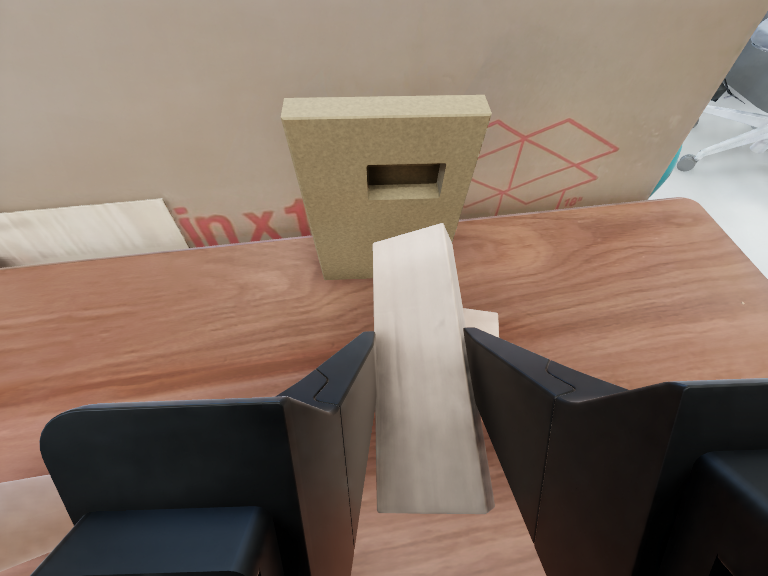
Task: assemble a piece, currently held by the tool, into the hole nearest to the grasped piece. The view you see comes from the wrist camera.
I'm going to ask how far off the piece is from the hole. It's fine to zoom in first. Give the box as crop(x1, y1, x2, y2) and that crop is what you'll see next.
crop(170, 116, 630, 576)
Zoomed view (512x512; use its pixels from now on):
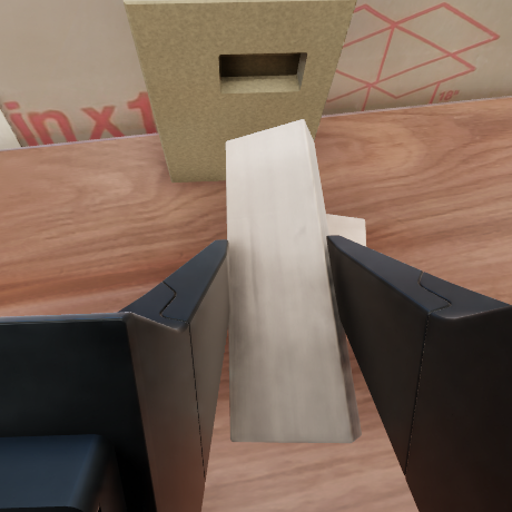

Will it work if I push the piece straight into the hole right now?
No. Roll the piece 24 degrees clockwise, as seen from its rear end. Then guide it straight in.

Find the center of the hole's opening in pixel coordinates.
(261, 74)

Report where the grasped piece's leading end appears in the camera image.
(269, 141)

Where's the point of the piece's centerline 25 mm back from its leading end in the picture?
(275, 202)

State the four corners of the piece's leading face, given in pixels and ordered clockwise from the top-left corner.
(224, 140), (304, 117), (314, 141), (240, 161)

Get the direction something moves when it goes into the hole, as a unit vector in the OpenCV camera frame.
[-0.06, -0.86, 0.51]

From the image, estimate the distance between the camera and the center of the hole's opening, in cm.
15.7 cm

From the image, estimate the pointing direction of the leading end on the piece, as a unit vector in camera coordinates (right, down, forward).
[-0.03, -0.87, 0.49]

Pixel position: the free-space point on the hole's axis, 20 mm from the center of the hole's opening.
(266, 110)

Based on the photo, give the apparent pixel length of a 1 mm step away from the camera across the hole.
1.9

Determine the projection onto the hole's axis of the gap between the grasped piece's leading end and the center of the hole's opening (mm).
35.1 mm

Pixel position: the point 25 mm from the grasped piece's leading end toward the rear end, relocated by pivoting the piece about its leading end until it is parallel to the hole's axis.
(277, 201)

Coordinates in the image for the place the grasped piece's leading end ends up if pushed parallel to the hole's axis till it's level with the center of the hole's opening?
(261, 74)

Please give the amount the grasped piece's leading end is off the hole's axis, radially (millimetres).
0.2 mm
